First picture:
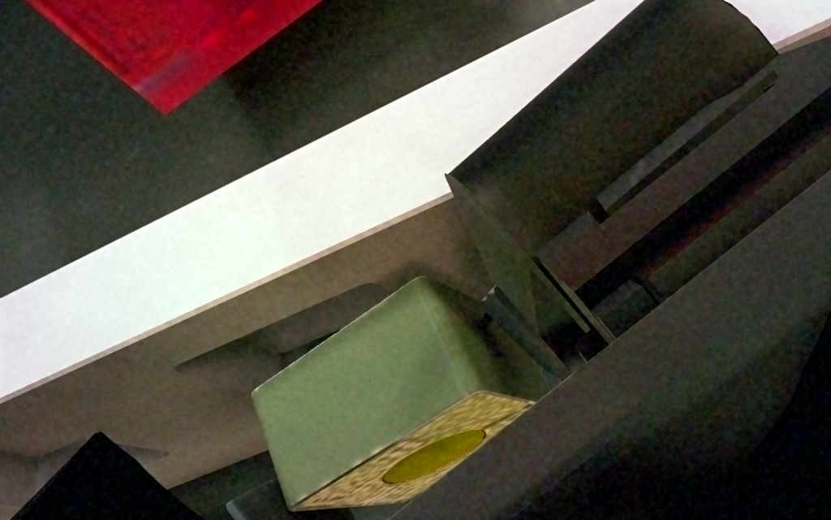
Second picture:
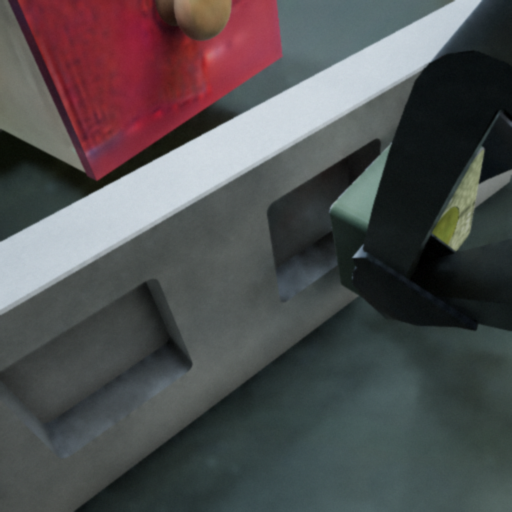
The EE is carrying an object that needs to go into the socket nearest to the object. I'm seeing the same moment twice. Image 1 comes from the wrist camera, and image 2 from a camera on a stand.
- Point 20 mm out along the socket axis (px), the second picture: (381, 261)
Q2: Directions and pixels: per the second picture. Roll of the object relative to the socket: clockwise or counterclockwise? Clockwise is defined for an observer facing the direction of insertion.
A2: Counterclockwise
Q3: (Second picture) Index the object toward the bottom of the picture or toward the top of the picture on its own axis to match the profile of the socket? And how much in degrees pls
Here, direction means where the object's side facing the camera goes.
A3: 8° up
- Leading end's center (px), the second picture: (375, 207)
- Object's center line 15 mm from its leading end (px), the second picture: (421, 229)
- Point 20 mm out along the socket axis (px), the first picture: (346, 455)
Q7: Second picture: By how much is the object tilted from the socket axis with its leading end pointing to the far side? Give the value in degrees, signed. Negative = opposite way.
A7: -6
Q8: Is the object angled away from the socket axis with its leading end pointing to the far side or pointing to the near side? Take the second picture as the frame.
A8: Near side
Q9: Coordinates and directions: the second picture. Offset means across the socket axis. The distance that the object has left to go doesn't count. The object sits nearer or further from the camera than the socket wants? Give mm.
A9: Further, 7.0 mm.
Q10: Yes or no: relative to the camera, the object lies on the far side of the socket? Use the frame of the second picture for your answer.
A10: Yes
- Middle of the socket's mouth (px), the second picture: (328, 224)
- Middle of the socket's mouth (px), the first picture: (324, 353)
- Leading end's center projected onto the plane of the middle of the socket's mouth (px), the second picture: (361, 198)
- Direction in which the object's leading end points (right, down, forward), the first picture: [-0.39, -0.80, 0.46]
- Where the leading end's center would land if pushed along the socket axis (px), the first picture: (382, 325)
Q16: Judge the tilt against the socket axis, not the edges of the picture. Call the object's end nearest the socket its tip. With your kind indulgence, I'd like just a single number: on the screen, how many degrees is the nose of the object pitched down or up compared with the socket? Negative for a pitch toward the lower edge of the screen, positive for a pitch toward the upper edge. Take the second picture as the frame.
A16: -6°
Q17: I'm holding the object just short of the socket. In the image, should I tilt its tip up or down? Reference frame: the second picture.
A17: Up
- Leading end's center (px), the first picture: (389, 351)
